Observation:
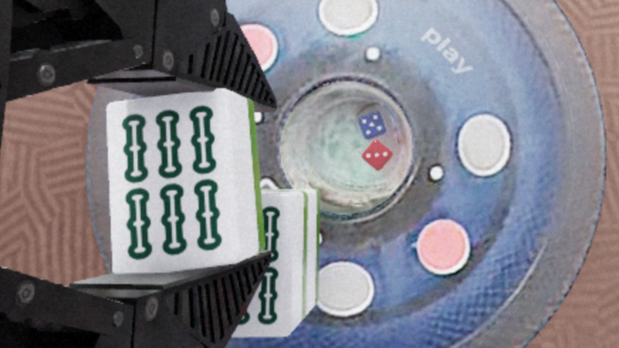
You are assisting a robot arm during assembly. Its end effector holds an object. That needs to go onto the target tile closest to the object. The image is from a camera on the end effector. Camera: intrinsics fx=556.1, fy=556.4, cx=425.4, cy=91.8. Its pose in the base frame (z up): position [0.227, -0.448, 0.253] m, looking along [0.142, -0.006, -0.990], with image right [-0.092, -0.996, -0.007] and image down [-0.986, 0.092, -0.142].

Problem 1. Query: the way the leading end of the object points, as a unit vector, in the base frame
[-0.01, 0.01, -1.00]
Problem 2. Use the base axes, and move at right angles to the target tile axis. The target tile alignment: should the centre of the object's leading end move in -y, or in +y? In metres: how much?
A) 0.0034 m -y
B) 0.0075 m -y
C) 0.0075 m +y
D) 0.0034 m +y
A
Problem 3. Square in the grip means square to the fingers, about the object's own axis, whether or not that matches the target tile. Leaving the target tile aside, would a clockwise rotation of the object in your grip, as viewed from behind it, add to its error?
No
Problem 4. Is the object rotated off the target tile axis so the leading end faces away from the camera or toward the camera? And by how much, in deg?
0°
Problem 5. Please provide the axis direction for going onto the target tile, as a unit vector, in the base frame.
[0.00, 0.00, -1.00]
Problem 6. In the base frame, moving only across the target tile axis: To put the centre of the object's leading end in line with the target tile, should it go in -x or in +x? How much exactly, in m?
-x, 0.0301 m
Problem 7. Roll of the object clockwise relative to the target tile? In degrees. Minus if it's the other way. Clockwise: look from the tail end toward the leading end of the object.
-7
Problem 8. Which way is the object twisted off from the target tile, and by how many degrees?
Counterclockwise, 7°
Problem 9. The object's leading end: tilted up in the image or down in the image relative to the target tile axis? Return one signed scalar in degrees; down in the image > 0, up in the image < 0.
1
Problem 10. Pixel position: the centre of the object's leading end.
(205, 180)
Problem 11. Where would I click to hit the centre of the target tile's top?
(241, 264)
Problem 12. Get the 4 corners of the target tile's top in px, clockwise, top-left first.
(194, 193), (294, 192), (290, 338), (187, 339)
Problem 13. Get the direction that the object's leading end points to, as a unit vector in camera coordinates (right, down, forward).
[0.00, 0.15, 0.99]
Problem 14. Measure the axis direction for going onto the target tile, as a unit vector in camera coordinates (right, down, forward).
[0.01, 0.14, 0.99]
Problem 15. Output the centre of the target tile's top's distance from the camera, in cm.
21.6 cm
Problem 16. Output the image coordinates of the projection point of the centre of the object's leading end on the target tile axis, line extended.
(219, 275)
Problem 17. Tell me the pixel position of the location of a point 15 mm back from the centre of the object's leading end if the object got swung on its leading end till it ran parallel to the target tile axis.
(185, 181)
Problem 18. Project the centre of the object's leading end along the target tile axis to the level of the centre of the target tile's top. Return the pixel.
(228, 179)
